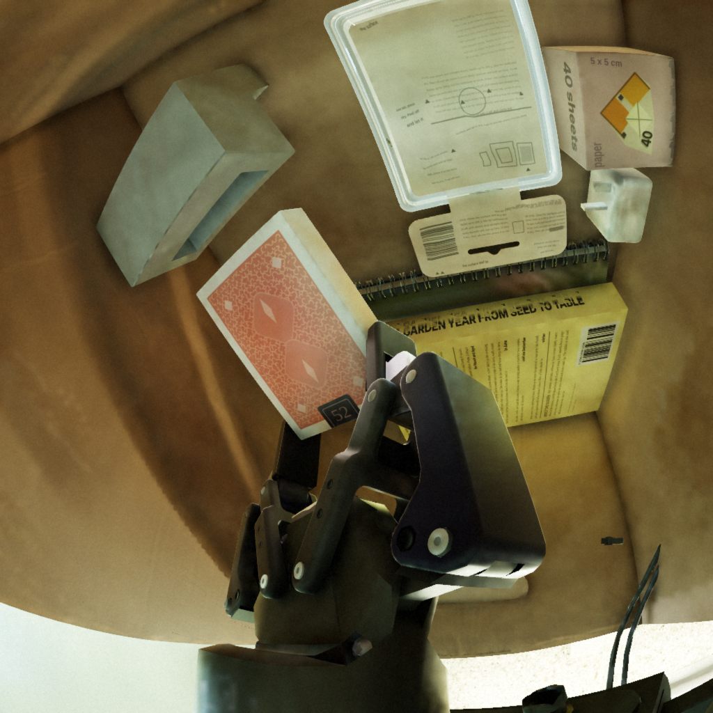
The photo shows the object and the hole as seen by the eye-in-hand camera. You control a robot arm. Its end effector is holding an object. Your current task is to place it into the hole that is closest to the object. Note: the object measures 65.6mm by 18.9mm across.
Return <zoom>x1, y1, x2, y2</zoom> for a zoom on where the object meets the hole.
<zoom>0, 100, 420, 520</zoom>
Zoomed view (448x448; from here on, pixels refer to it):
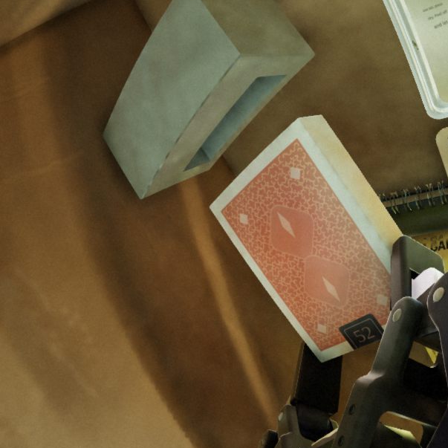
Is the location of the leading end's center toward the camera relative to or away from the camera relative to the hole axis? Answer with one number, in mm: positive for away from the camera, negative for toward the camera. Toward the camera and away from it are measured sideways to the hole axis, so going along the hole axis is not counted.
-6.7
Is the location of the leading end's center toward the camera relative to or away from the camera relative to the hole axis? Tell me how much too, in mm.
6.7 mm toward
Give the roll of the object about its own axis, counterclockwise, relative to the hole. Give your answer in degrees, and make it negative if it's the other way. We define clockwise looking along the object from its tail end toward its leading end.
-3
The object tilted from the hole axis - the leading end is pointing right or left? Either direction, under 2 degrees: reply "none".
none
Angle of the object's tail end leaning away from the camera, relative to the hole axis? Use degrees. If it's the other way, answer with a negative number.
-1
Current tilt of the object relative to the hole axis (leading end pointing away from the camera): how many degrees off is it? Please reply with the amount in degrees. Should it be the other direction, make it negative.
1
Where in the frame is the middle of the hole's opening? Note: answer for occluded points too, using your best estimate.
(229, 125)
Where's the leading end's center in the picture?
(259, 162)
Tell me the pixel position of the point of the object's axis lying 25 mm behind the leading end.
(291, 208)
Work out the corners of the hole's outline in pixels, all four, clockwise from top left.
(257, 77), (287, 74), (210, 161), (181, 172)
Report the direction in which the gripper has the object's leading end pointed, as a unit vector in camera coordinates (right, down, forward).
[-0.55, -0.81, -0.19]
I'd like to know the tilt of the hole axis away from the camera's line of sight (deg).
71
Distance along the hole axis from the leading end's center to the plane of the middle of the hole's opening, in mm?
24.7 mm
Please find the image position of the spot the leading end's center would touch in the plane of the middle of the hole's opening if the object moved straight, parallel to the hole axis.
(229, 119)
